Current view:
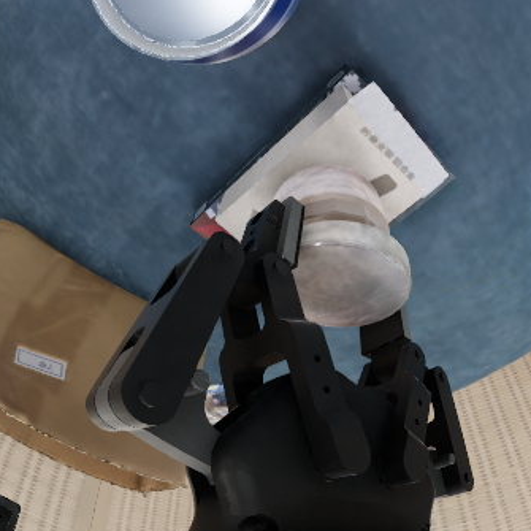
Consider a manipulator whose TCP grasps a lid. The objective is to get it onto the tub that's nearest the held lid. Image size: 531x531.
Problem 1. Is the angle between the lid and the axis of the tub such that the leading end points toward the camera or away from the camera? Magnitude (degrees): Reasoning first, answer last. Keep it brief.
Leading end at (339, 268)
10 mm back along its center line: (338, 287)
If it were straight, that would be at (341, 285)
The difference has a component of 1.4 px away from the camera
At about 1.62 px/mm, that's 1.4 / 1.62 = 0.9 mm
Its back end leans asin(0.9 / 10) = 5° that way, so its leading end points toward the camera
Final answer: Toward, 5°
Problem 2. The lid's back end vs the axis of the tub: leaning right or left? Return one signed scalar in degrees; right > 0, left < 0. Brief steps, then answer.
Leading end at (339, 268)
10 mm back along its center line: (338, 287)
If it were straight, that would be at (341, 285)
The difference has a component of 3.6 px left
At about 2.5 px/mm, that's 3.6 / 2.5 = 1.4 mm
Its back end leans asin(1.4 / 10) = 8° that way, so its leading end points right
Final answer: -8
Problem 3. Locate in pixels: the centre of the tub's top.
(331, 258)
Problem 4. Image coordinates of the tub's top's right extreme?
(390, 251)
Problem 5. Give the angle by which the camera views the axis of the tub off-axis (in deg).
44°
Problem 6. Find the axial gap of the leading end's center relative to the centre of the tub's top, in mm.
7.0 mm
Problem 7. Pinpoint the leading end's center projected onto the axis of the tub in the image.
(332, 270)
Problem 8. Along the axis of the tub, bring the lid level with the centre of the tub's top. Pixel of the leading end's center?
(338, 257)
